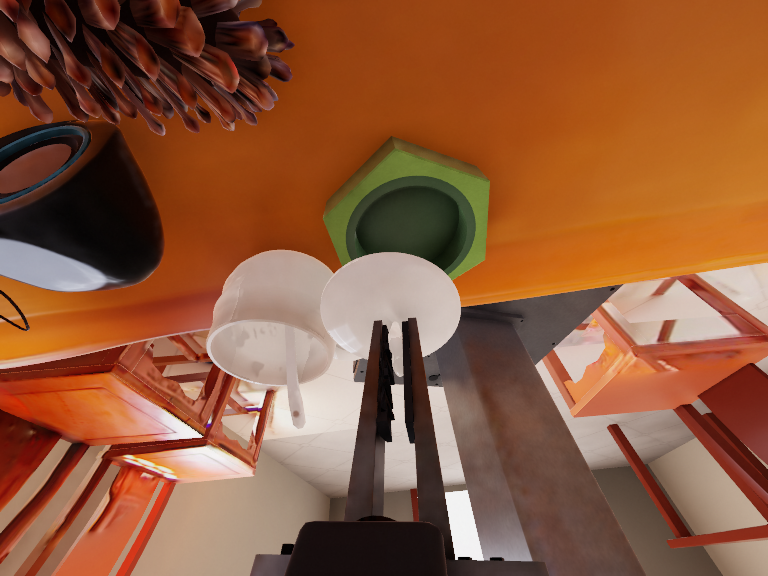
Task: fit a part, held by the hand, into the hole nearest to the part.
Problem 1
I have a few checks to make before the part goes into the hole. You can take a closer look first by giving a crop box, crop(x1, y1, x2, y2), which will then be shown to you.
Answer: crop(200, 100, 540, 440)
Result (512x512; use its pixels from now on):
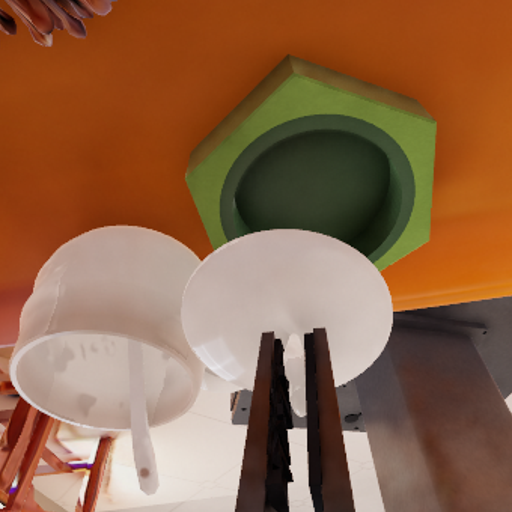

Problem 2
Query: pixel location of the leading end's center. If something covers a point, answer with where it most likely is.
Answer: [286, 320]

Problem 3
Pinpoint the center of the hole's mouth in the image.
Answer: [317, 212]

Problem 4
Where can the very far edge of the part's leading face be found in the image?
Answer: [300, 389]

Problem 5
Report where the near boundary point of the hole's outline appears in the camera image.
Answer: [307, 130]

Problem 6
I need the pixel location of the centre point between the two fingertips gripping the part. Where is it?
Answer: [296, 352]

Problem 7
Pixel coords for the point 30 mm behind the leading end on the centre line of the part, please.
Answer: [285, 384]

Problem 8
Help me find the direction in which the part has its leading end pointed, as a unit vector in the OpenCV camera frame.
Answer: [0.03, -0.57, 0.82]

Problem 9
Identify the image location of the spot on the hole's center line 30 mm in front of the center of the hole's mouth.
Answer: [327, 254]

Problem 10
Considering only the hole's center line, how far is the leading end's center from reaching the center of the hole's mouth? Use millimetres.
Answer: 55.7 mm

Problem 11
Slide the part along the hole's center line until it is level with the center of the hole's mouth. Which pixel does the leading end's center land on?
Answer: [277, 231]

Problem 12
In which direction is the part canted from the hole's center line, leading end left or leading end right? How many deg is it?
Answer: Right, 4°

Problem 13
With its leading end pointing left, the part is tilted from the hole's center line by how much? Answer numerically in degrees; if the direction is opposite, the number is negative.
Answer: -4

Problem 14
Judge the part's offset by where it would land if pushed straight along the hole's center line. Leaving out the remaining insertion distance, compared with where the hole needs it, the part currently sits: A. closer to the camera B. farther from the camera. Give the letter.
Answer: B

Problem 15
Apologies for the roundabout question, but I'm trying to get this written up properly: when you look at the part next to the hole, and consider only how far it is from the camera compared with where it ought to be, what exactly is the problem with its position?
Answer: It's too far from the camera

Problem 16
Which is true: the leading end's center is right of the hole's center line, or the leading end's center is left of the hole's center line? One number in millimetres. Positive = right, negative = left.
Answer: -19.5

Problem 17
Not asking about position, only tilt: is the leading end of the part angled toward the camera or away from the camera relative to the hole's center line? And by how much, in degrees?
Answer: Away, 9°

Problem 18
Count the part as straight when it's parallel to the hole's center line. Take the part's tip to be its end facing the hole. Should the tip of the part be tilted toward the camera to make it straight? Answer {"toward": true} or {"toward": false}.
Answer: {"toward": true}
